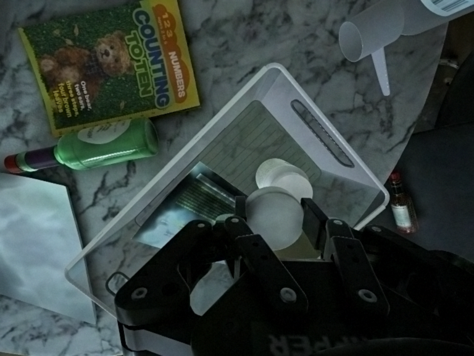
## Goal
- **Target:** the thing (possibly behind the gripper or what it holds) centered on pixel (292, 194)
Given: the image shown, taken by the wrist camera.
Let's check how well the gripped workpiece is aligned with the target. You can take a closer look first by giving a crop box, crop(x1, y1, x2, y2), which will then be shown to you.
crop(170, 160, 330, 320)
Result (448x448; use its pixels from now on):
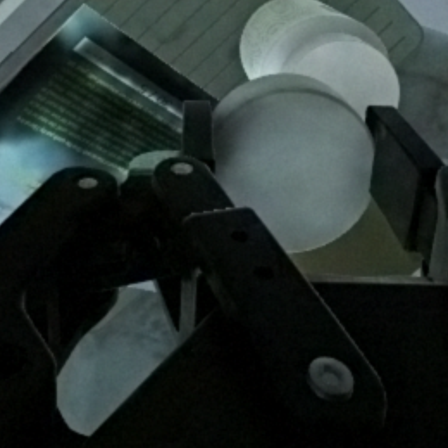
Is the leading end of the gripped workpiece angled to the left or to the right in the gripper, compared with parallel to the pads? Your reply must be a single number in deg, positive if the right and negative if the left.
0
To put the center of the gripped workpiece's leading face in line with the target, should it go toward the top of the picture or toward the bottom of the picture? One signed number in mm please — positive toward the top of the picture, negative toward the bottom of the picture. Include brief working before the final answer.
Leading end at [281, 151], target at [342, 97]
Gap along the axis ≈ 37.7 mm
Pushed straight on, it lands at [261, 112]
Its miss has a component of 14.4 px toward the bottom of the picture
Scale that way ≈ 2.76 px/mm
Offset = 14.4 / 2.76 = 5.2 mm
=> 5.2
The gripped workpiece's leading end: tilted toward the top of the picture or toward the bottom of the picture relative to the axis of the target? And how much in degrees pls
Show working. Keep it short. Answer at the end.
Leading end at [281, 151]
10 mm back along its center line: [287, 165]
If it were straight, that would be at [287, 165]
The difference has a component of 0.6 px toward the bottom of the picture
At about 3.47 px/mm, that's 0.6 / 3.47 = 0.2 mm
Its rear end leans asin(0.2 / 10) = 1° that way, so its leading end points toward the top of the picture
=> Up, 1°
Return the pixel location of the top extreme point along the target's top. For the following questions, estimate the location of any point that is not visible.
[345, 39]
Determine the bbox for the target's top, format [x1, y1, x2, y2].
[284, 40, 400, 152]
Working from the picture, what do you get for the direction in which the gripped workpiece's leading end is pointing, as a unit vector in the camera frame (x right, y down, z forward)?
[-0.01, -0.22, 0.98]
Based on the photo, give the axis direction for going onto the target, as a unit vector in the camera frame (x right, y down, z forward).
[-0.03, -0.20, 0.98]
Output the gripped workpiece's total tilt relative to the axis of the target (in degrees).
1°
